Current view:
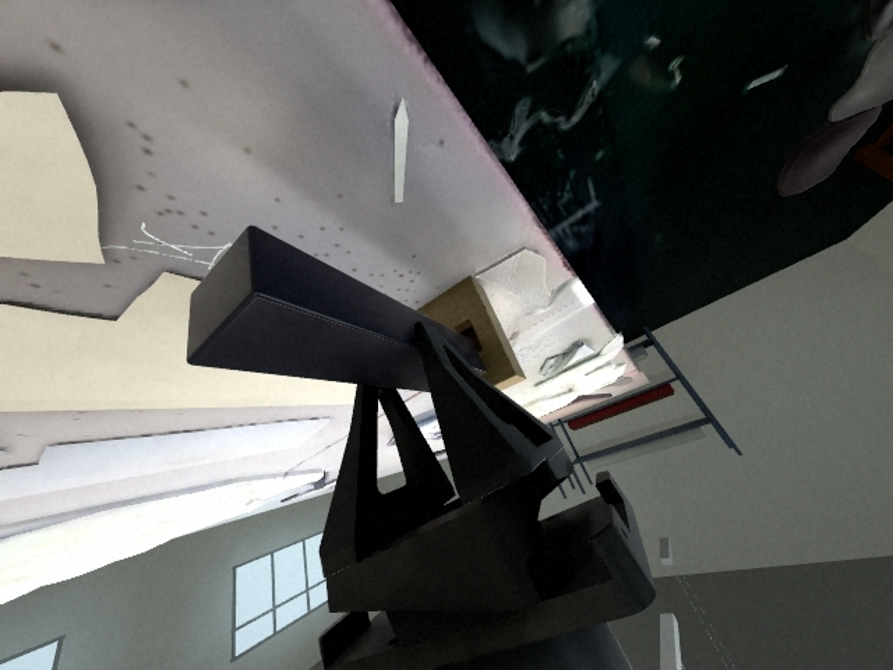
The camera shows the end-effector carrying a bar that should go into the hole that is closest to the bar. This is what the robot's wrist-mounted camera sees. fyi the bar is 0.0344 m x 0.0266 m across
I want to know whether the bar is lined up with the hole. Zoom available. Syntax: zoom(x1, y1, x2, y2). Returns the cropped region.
zoom(290, 230, 560, 500)
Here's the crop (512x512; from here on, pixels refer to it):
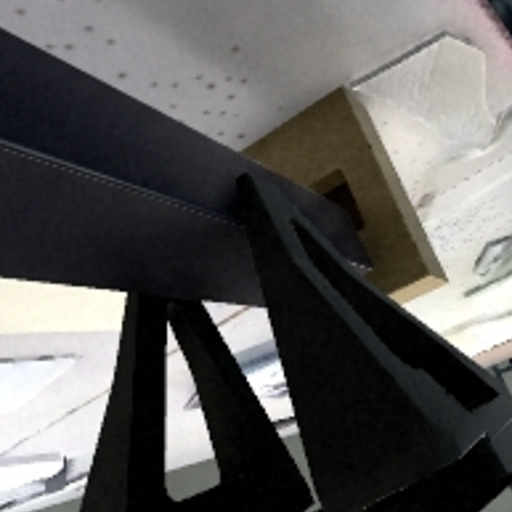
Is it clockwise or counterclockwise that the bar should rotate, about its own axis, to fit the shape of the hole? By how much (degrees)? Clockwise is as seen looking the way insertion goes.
clockwise, 4°
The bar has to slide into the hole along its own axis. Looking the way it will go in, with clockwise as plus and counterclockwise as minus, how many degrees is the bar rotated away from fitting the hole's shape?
-4°
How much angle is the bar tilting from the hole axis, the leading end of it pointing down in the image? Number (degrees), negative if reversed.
0
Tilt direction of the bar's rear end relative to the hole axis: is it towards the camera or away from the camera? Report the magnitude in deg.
0°
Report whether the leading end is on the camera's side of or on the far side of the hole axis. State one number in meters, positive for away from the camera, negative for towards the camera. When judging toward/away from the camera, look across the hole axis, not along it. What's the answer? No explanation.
-0.013
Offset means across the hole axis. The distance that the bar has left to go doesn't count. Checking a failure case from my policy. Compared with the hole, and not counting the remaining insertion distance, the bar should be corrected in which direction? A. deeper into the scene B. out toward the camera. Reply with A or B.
A
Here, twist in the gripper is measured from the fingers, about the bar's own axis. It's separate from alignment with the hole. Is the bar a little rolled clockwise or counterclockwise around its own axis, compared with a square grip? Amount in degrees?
clockwise, 2°
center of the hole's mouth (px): [315, 217]
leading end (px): [322, 260]
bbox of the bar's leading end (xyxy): [275, 206, 376, 313]
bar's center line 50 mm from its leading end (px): [245, 236]
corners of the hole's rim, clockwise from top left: [270, 208], [340, 166], [366, 227], [290, 267]
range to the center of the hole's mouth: 20.9 cm
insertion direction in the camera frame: [0.50, 0.24, 0.83]
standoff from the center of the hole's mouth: 0.006 m
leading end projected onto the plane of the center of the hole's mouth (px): [330, 262]
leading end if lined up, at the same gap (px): [308, 213]
